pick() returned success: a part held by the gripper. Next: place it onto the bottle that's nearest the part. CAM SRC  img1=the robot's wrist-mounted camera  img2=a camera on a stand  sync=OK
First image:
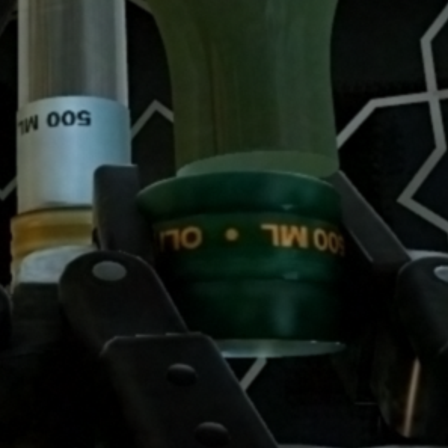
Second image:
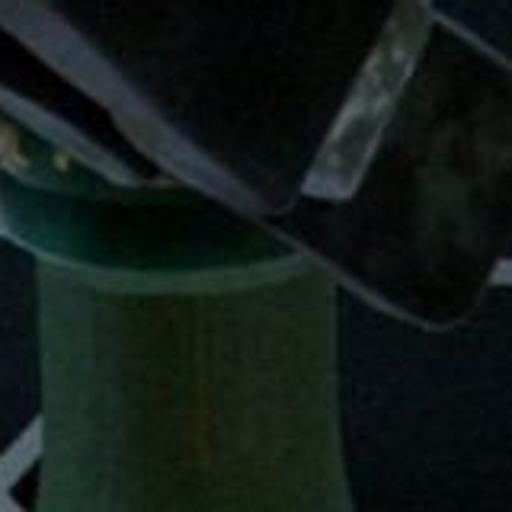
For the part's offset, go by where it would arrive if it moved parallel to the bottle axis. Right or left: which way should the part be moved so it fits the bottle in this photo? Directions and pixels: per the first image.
right

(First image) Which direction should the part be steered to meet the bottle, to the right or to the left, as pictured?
It should be steered to the right.

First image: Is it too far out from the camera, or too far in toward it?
Too far in toward the camera, 4 mm.

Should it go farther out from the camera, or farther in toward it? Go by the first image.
Farther out from the camera, 4 mm.

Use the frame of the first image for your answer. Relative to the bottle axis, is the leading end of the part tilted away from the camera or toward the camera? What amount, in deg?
Away, 1°

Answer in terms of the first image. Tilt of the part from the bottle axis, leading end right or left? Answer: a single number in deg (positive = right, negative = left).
1

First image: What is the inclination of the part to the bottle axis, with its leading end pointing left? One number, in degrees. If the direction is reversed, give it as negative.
-1
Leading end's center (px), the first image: (234, 193)
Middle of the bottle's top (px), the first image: (256, 172)
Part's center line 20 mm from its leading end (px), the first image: (241, 327)
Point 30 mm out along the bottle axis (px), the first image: (271, 368)
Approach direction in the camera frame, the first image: [-0.01, -0.95, 0.32]
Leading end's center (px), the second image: (182, 220)
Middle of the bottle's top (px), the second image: (184, 250)
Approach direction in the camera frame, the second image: [0.06, 0.93, 0.36]
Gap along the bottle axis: 4 mm
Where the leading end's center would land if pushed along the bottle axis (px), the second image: (183, 270)
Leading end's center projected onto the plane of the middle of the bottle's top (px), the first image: (233, 166)

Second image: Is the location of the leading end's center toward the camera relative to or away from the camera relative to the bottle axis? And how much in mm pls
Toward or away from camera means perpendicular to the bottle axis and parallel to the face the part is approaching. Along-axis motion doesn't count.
Toward, 6 mm

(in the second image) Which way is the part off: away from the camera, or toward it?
toward
